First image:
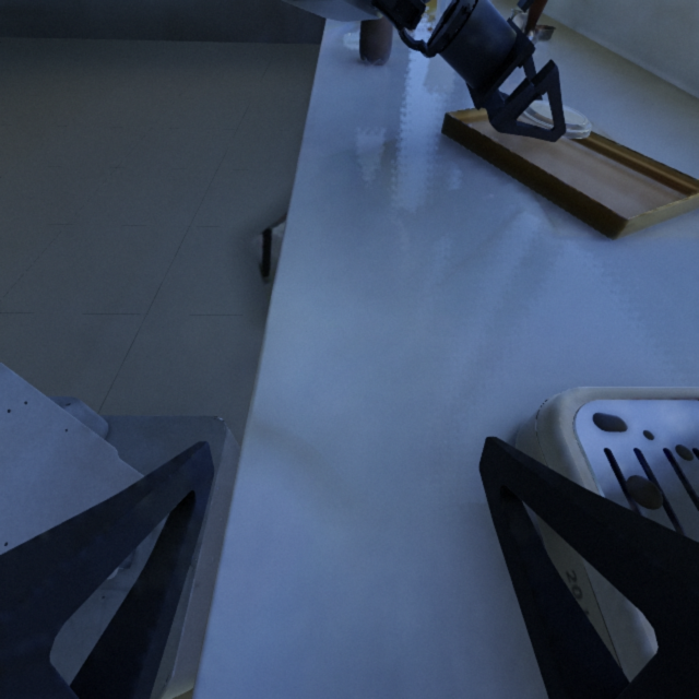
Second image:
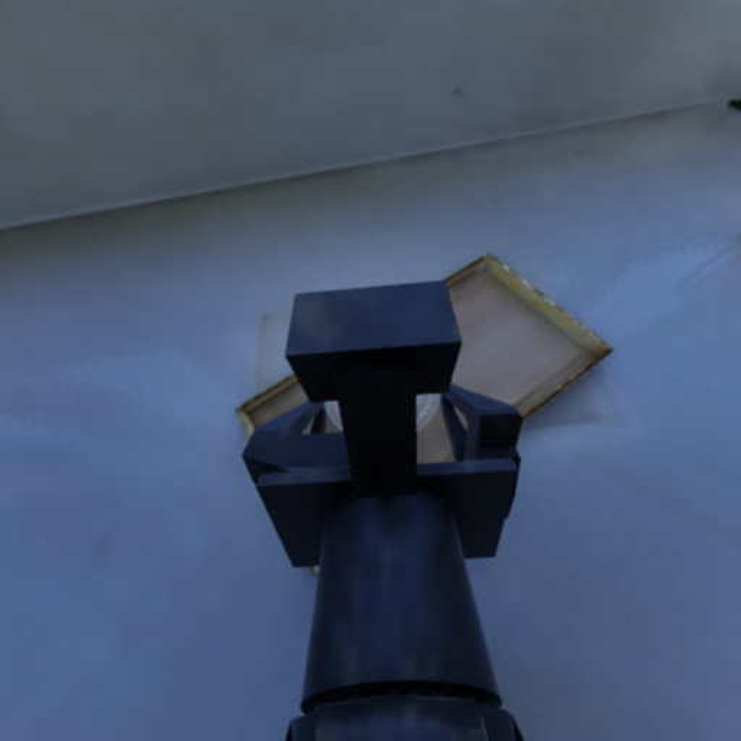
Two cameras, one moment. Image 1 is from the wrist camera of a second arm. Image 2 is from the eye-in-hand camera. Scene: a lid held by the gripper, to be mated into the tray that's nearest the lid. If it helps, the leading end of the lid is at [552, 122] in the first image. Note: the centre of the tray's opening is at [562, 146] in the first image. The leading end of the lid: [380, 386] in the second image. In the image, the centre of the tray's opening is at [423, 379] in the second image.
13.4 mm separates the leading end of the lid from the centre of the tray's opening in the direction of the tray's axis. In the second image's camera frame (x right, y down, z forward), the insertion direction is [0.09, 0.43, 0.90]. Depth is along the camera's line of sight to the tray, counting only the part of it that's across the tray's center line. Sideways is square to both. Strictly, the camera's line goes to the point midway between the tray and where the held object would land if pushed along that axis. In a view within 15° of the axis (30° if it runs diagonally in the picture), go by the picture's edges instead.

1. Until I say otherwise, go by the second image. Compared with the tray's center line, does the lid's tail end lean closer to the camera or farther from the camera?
Farther
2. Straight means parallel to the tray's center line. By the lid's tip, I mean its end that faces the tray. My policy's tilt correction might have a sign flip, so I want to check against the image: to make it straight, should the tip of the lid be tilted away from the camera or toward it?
The tip should be tilted away from the camera.
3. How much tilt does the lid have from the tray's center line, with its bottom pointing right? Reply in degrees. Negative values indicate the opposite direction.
1
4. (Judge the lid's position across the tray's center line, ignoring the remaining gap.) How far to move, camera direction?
13 mm away from the camera.
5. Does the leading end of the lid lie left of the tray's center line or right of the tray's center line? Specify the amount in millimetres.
Left, 32 mm
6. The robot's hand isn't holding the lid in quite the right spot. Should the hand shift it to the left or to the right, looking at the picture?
It should shift it to the right.
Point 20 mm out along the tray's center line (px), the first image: [571, 127]
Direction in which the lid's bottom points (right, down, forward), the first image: [-0.13, 0.60, 0.79]
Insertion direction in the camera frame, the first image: [-0.02, 0.61, 0.79]
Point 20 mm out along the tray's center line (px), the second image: [425, 368]
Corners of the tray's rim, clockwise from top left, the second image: [239, 410], [489, 254], [610, 348], [319, 576]
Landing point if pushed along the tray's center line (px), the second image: [381, 392]
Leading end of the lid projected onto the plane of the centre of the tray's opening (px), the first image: [547, 134]
